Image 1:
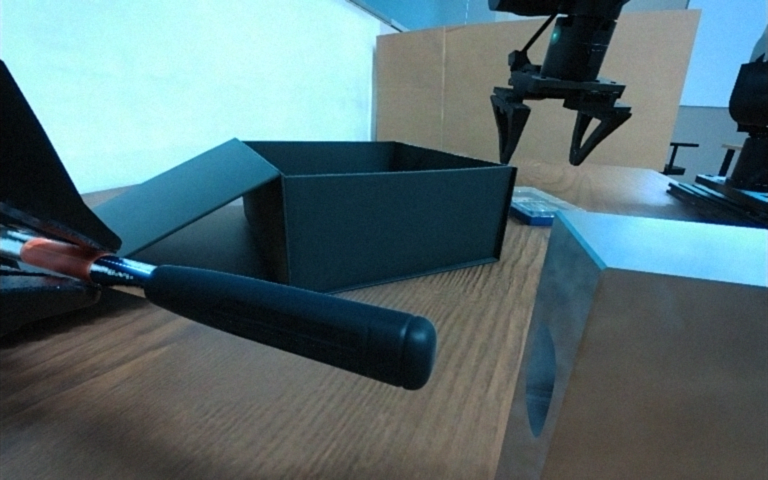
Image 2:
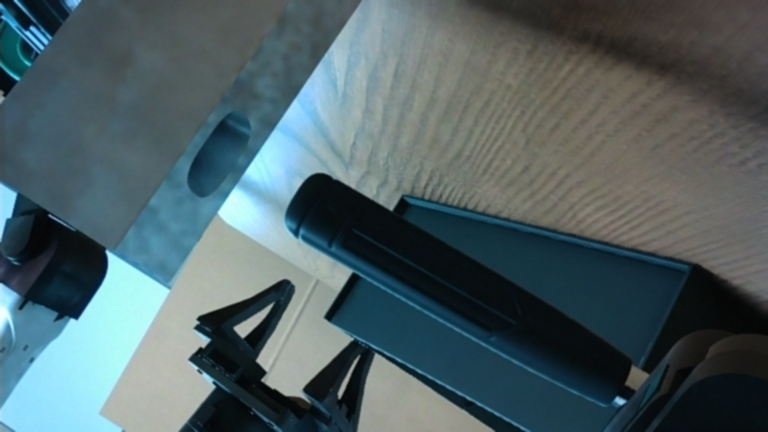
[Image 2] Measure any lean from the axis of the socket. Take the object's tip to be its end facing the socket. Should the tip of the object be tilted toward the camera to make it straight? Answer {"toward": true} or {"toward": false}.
{"toward": false}
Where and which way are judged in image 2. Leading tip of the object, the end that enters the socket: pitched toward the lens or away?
Toward the lens
